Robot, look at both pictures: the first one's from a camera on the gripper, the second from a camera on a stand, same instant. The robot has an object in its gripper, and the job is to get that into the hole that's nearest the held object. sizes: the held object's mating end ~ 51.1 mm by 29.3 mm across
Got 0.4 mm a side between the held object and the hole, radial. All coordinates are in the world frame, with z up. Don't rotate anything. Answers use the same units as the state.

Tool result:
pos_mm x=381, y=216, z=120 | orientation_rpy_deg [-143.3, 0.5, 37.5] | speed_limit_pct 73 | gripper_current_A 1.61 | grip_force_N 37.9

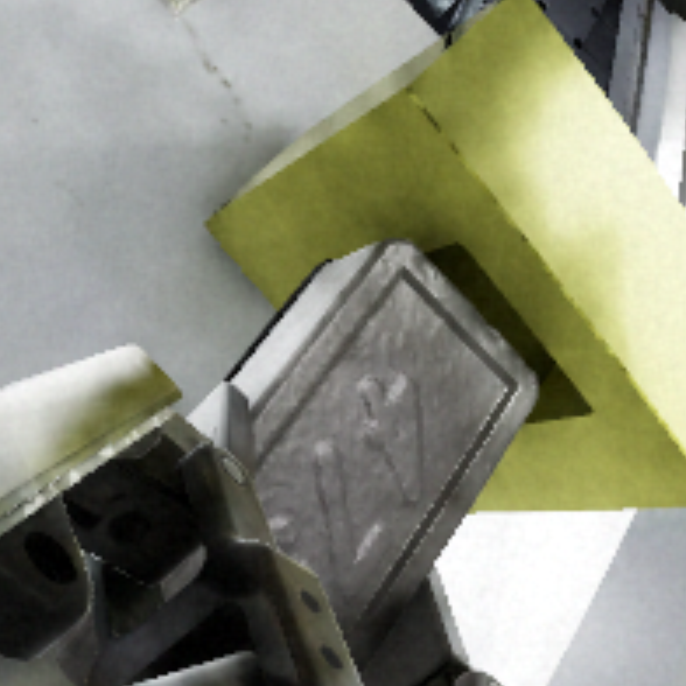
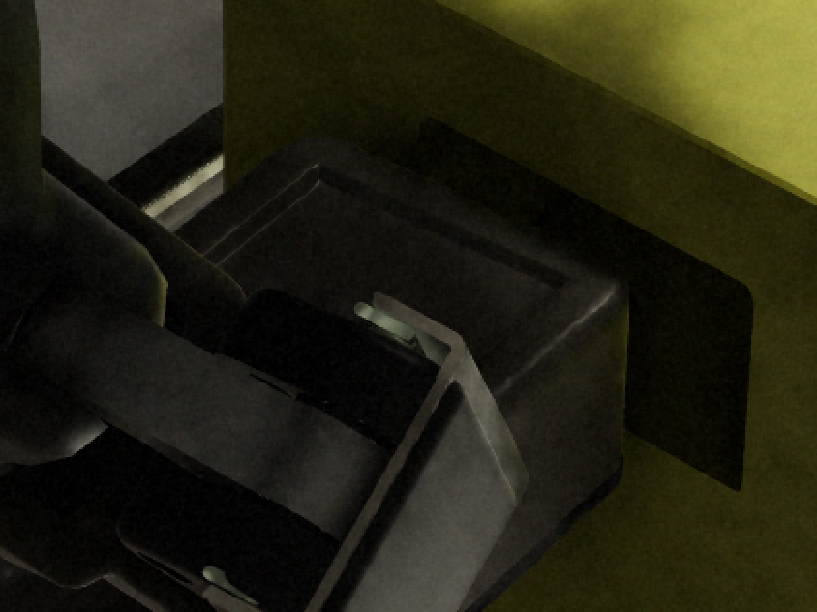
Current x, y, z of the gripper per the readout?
x=381, y=216, z=120
